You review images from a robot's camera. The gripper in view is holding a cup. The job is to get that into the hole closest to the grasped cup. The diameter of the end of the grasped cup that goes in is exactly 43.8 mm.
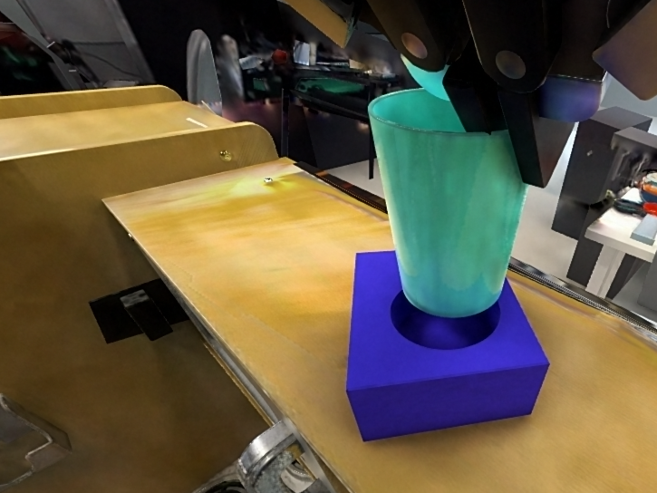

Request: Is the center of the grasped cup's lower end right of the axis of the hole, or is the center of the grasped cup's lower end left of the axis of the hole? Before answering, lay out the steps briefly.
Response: Lower end at [452, 284], hole at [445, 308]
Gap along the axis ≈ 8.0 mm
Pushed straight in, it lands at [452, 298]
Its miss has a component of 5.8 px right
Scale that way ≈ 2.3 px/mm
Offset = 5.8 / 2.3 = 2.5 mm
Final answer: Right

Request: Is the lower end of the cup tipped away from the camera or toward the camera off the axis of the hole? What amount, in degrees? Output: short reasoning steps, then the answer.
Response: Lower end at [452, 284]
50 mm back along its center line: [454, 161]
If it were straight, that would be at [457, 159]
The difference has a component of 1.8 px toward the camera
At about 1.02 px/mm, that's 1.8 / 1.02 = 1.8 mm
Its top leans asin(1.8 / 50) = 2° that way, so its lower end points away from the camera
Final answer: Away, 2 deg

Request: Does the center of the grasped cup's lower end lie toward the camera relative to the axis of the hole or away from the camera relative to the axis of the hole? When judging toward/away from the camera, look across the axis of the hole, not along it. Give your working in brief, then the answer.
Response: Lower end at [452, 284], hole at [445, 308]
Gap along the axis ≈ 8.0 mm
Pushed straight in, it lands at [452, 298]
Its miss has a component of 9.8 px away from the camera
Scale that way ≈ 1.5 px/mm
Offset = 9.8 / 1.5 = 6.5 mm
Final answer: Away

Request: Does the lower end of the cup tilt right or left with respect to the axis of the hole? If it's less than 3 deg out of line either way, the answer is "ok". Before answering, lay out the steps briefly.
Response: Lower end at [452, 284]
50 mm back along its center line: [454, 161]
If it were straight, that would be at [457, 159]
The difference has a component of 2.8 px left
At about 3.16 px/mm, that's 2.8 / 3.16 = 0.9 mm
Its top leans asin(0.9 / 50) = 1° that way, so its lower end points right
Final answer: ok
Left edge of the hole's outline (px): [390, 306]
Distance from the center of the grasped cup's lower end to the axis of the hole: 7.0 mm
